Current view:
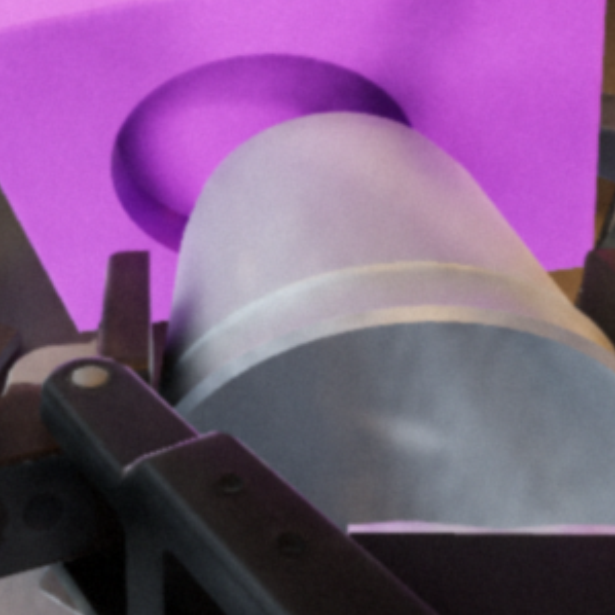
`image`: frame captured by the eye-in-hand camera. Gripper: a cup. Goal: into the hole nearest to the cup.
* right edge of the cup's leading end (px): [464, 211]
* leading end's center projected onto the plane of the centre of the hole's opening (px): [322, 186]
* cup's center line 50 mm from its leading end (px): [372, 404]
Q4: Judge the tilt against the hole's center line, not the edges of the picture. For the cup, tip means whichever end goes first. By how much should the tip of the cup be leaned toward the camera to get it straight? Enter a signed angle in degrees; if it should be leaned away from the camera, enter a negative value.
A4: 13°
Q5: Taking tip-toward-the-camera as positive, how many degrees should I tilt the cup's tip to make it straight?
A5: 13 degrees
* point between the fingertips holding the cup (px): [358, 278]
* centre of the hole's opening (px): [262, 173]
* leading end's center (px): [327, 227]
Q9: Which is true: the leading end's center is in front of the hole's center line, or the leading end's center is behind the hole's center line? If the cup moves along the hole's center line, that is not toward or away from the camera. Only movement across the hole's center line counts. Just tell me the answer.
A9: behind
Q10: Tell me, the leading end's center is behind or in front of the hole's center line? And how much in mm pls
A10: behind, 6 mm
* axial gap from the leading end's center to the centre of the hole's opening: 12 mm
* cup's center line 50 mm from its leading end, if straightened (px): [354, 447]
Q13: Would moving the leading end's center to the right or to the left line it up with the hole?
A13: left
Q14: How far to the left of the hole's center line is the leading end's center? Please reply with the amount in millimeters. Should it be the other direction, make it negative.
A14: -13
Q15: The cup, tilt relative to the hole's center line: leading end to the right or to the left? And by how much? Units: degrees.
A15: left, 4°
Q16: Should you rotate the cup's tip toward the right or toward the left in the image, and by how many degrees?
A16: Toward the right, 4°
